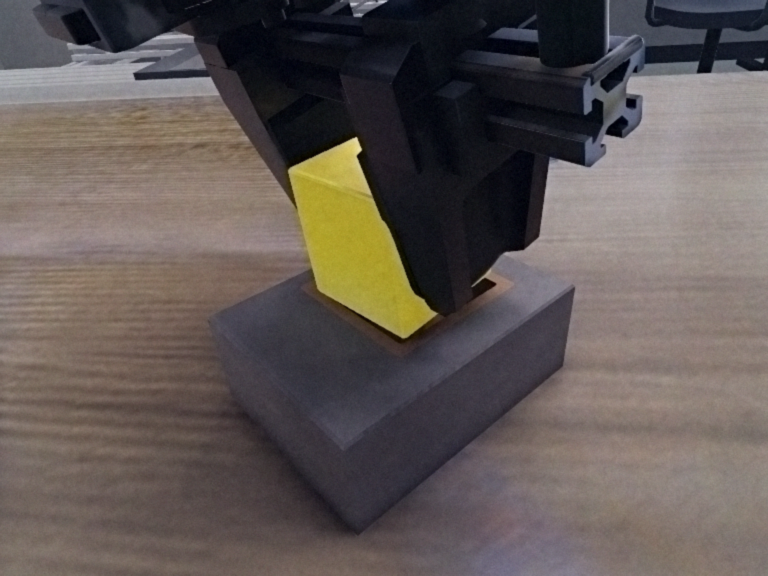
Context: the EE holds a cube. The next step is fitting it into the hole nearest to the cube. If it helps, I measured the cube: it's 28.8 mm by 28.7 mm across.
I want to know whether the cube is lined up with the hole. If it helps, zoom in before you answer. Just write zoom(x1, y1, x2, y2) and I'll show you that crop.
zoom(130, 160, 490, 520)
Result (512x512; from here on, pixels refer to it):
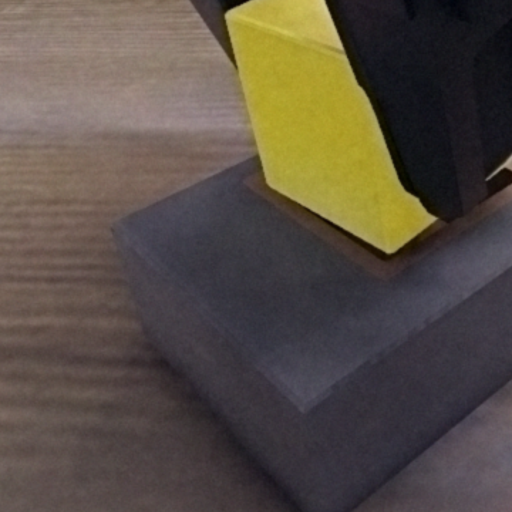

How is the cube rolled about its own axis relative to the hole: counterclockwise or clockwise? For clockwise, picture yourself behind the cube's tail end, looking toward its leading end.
counterclockwise

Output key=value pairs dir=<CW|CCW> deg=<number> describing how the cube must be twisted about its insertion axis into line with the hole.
dir=CW deg=3

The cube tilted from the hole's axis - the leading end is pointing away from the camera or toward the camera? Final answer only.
away

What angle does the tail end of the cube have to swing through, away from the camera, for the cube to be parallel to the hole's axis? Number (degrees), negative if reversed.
2

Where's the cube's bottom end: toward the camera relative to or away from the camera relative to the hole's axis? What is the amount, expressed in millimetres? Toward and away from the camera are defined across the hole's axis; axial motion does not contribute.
toward, 0.6 mm

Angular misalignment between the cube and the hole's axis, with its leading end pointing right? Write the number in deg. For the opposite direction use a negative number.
4

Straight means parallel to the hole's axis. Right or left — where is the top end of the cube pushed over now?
It is pushed over to the left.
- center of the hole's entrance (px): (391, 178)
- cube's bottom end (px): (388, 174)
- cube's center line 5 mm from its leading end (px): (385, 148)
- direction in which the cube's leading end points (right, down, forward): [0.13, 0.80, 0.58]
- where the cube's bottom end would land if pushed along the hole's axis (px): (389, 180)
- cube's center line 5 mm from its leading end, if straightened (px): (387, 147)
